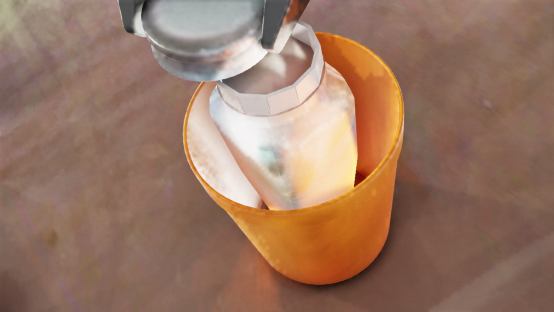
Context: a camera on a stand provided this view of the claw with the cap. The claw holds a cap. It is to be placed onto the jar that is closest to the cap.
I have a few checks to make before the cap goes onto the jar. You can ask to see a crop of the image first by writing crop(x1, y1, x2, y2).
crop(90, 0, 380, 290)
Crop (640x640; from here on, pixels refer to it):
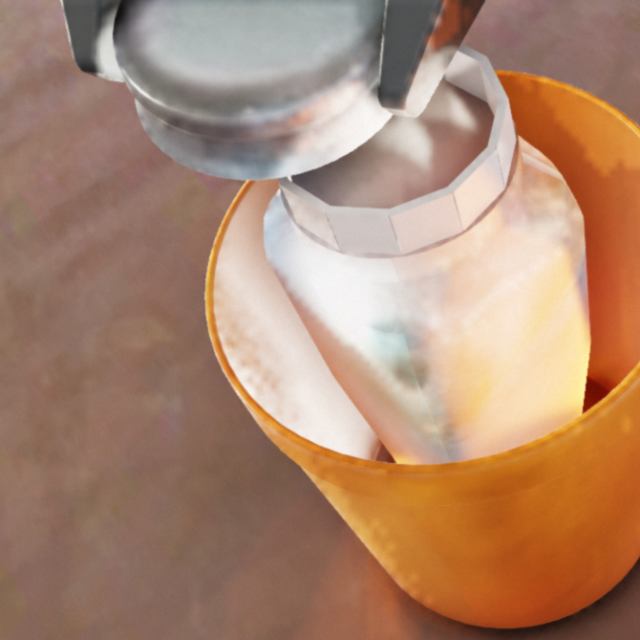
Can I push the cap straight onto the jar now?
Not yet. Tilt the cap's back end 4° left, pivoting on its lower end. Move the cap 13 mm right and 13 mm closer to the camera. Then guide it straight on.
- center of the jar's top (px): (385, 119)
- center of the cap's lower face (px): (274, 70)
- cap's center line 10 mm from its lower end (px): (259, 20)
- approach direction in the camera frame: [0.19, 0.53, 0.82]
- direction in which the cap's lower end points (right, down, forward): [0.13, 0.53, 0.84]
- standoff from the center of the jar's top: 4 mm
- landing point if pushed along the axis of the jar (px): (282, 90)
